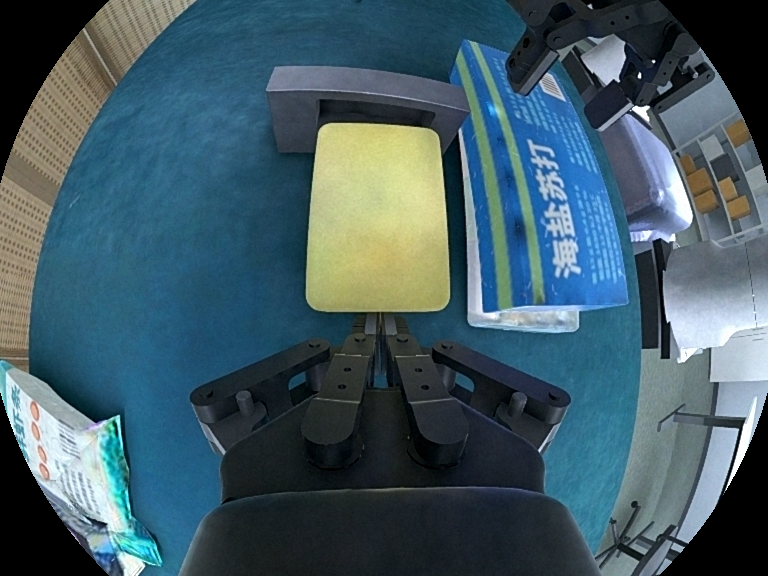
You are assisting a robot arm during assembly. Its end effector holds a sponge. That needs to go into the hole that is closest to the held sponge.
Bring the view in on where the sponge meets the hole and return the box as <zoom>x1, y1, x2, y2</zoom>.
<zoom>200, 50, 510, 360</zoom>
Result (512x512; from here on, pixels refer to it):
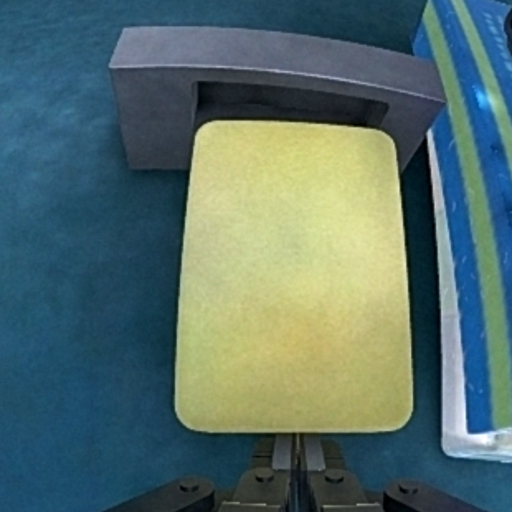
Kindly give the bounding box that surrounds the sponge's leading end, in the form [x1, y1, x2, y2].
[206, 118, 385, 166]
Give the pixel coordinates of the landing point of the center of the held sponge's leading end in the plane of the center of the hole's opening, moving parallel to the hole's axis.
[294, 119]
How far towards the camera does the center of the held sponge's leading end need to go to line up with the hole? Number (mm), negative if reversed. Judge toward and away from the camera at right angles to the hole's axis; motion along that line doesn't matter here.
3
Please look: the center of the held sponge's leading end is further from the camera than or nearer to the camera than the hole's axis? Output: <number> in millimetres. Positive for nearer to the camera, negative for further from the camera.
-3
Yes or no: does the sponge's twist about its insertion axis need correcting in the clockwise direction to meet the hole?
Yes
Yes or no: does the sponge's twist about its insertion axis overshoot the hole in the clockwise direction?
No
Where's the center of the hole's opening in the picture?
[287, 114]
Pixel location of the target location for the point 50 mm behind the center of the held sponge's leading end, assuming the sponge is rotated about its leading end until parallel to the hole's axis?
[294, 250]
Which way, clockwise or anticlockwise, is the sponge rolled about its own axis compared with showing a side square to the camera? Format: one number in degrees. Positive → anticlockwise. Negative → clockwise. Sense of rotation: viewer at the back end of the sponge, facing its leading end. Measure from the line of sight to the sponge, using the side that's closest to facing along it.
-5
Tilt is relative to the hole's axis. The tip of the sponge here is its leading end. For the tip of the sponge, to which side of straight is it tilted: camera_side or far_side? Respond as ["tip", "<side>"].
["tip", "camera_side"]
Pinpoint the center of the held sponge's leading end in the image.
[294, 141]
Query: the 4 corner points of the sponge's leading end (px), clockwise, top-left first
[206, 118], [385, 128], [369, 166], [211, 158]
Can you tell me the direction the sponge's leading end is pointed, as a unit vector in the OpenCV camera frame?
[0.00, -0.99, 0.10]
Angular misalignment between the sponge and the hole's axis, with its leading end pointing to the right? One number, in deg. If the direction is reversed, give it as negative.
0
